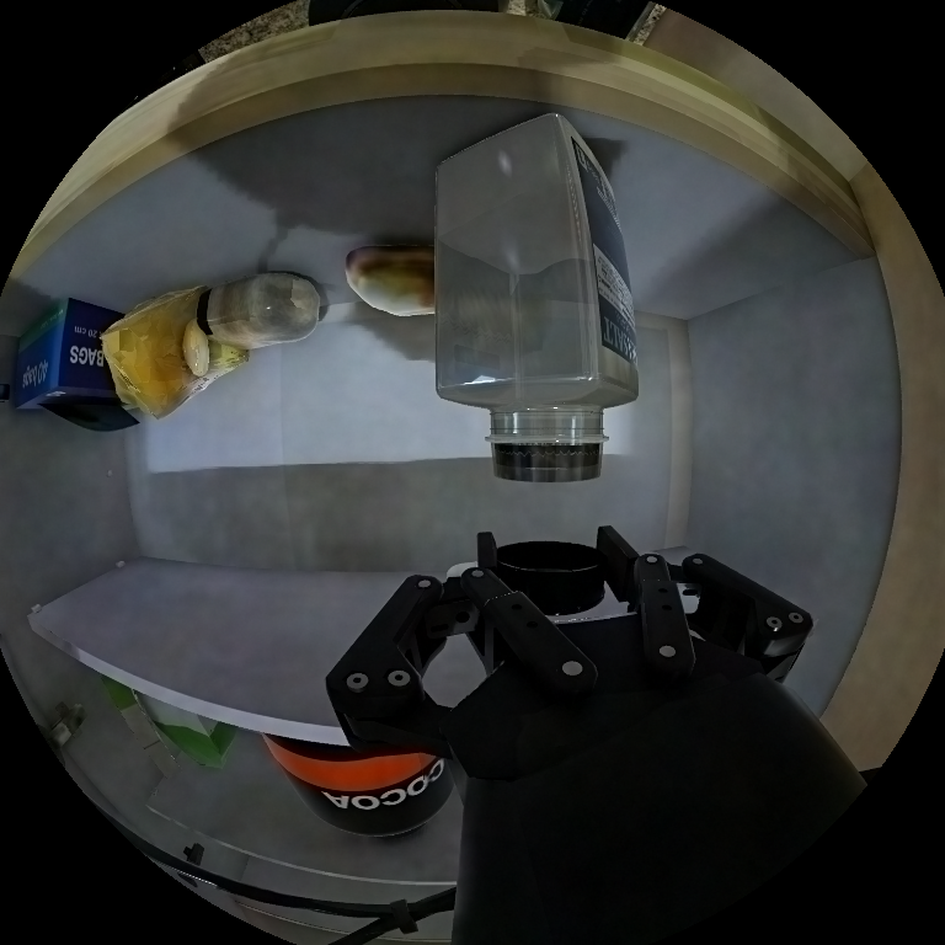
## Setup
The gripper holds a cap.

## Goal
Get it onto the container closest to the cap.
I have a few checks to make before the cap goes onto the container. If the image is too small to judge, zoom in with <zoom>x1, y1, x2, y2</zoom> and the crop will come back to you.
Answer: <zoom>420, 430, 640, 650</zoom>
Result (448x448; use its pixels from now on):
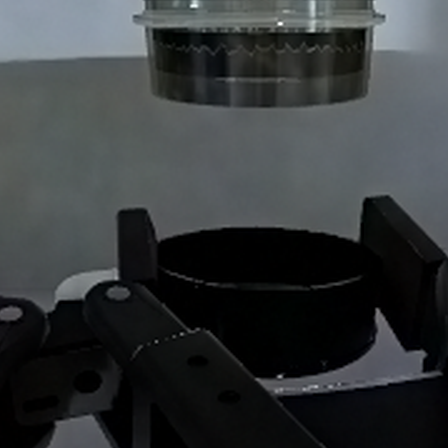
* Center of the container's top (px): [259, 90]
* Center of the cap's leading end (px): [264, 253]
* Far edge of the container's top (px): [259, 77]
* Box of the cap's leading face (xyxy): [144, 226, 383, 291]
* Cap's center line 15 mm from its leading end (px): [260, 315]
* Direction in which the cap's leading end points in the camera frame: [0.00, -1.00, -0.04]
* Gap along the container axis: 0.0367 m
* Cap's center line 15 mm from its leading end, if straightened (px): [261, 312]
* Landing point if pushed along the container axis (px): [268, 93]
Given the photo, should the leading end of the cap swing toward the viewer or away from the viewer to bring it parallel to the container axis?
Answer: Toward
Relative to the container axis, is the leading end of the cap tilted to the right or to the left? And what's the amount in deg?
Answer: 0°
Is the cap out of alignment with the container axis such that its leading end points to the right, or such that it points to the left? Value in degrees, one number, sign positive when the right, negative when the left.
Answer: 0
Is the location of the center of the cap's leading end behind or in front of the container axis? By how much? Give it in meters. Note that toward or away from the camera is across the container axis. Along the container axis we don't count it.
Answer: Hard to tell from this view: probably between 0.0150 m in front and 0.0020 m behind. I'd look again from closer, or from another side.
